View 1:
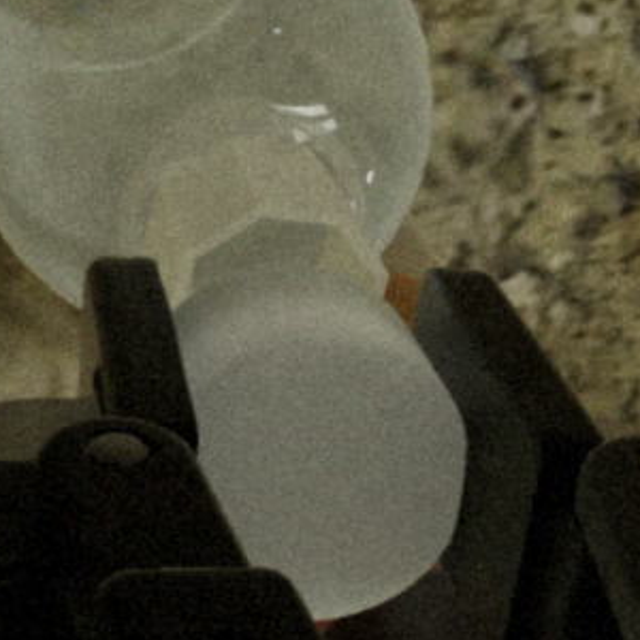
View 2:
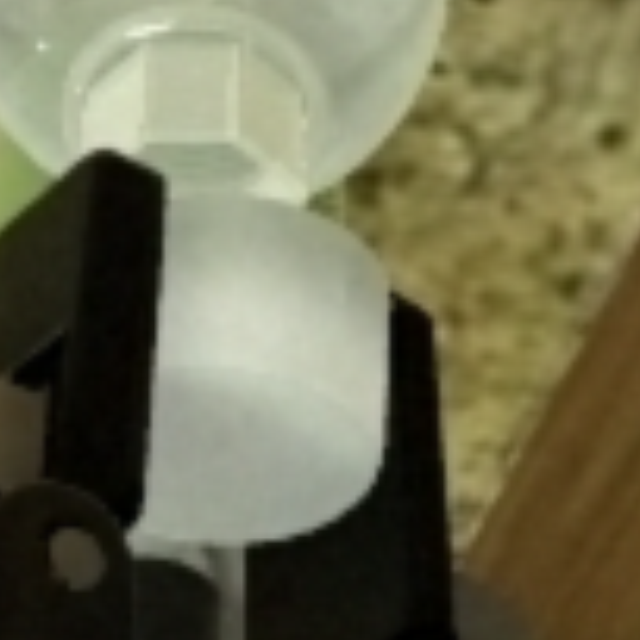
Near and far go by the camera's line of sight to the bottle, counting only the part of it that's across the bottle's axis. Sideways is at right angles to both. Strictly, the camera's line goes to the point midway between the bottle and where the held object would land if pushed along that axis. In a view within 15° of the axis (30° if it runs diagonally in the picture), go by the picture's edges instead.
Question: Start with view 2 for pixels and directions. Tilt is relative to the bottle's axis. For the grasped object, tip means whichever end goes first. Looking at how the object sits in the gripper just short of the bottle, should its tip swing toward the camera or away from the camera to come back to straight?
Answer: Its tip should swing 12° away from the camera.
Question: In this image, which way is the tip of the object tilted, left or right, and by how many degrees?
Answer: Right, 3 degrees
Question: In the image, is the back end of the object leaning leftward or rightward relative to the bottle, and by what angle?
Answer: Leftward, 3°
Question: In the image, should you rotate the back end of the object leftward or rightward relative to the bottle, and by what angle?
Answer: Rightward, 3°
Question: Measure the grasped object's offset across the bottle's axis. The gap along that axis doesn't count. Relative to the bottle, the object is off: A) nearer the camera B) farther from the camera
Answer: A
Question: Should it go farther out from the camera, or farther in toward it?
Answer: Farther out from the camera, 2 mm.
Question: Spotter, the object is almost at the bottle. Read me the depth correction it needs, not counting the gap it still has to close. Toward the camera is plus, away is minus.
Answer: -2 mm
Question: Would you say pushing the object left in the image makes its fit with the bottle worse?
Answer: No
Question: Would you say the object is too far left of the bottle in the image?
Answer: No
